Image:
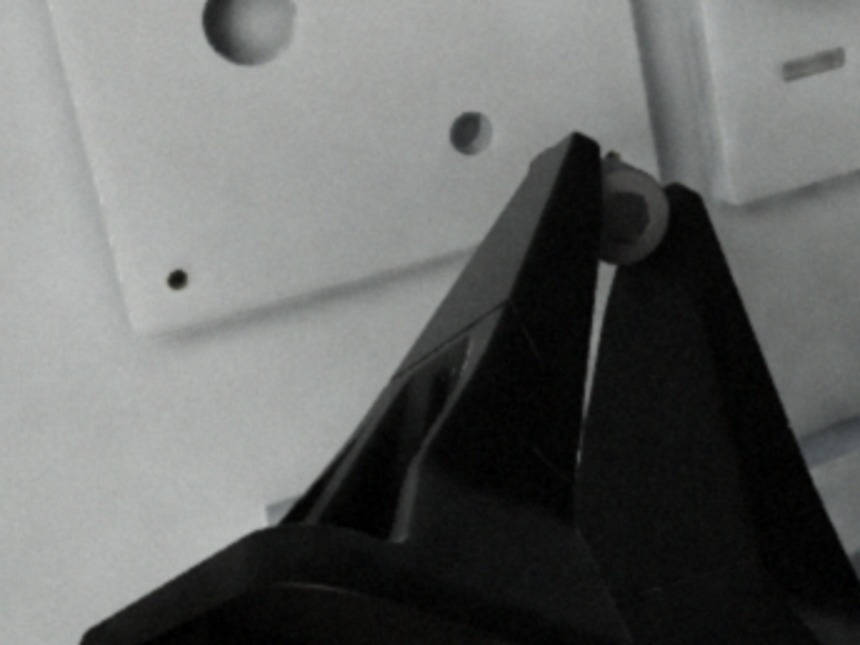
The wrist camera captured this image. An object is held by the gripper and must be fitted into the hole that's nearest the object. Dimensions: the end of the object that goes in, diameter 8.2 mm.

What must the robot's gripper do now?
Move the object 2.2 mm right and 3.7 mm down in the image. Then push it straight in.
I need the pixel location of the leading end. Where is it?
(552, 172)
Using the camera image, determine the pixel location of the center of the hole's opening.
(471, 133)
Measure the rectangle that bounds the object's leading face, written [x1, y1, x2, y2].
[526, 146, 577, 199]
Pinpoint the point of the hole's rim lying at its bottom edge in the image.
(472, 155)
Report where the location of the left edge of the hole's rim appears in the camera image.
(450, 134)
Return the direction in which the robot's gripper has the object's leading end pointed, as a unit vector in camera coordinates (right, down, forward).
[-0.32, -0.11, 0.94]
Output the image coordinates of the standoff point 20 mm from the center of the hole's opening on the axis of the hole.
(500, 152)
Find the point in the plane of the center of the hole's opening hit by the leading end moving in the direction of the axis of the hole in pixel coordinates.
(461, 116)
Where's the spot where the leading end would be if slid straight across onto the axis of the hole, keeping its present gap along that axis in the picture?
(565, 195)
